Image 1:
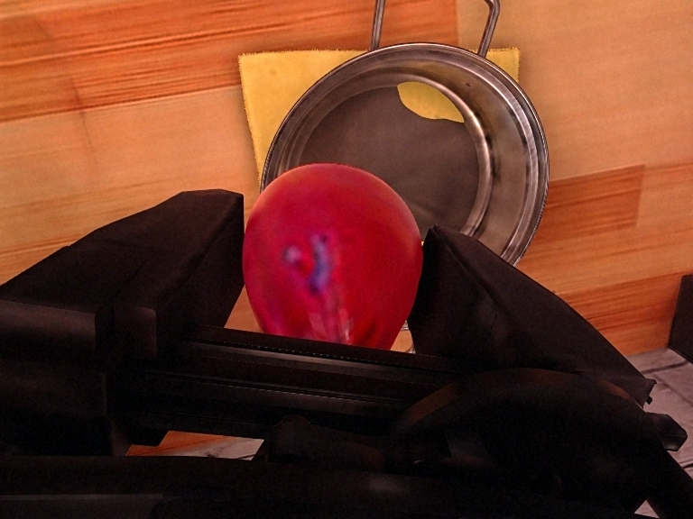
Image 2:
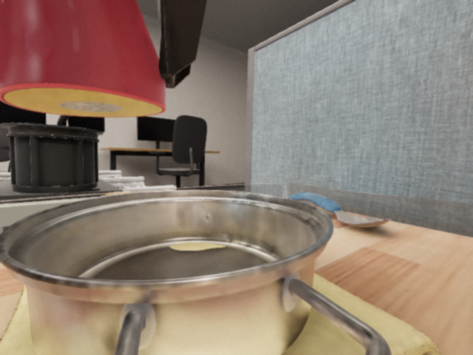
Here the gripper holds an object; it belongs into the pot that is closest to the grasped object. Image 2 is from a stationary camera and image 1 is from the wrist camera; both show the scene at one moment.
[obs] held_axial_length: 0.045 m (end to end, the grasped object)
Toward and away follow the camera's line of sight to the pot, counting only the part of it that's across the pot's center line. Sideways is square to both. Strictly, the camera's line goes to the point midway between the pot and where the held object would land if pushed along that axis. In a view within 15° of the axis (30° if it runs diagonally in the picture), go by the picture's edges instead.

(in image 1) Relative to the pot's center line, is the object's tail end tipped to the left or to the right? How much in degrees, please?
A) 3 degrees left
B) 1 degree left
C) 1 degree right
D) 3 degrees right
A
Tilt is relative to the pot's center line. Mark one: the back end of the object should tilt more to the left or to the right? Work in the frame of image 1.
right
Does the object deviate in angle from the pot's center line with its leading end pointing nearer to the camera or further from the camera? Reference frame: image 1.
further
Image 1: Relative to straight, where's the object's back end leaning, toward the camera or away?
It's leaning toward the camera.
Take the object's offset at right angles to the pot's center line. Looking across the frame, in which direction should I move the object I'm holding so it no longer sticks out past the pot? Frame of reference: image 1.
To the right.
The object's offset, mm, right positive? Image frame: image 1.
-26.1 mm
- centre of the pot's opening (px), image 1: (409, 206)
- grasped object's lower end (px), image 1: (329, 246)
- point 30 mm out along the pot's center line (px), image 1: (438, 234)
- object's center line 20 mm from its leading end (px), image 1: (331, 280)
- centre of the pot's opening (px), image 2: (190, 209)
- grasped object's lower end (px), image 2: (92, 106)
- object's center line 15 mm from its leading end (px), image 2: (86, 53)
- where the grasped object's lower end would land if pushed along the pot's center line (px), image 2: (95, 219)
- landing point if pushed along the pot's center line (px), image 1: (321, 211)
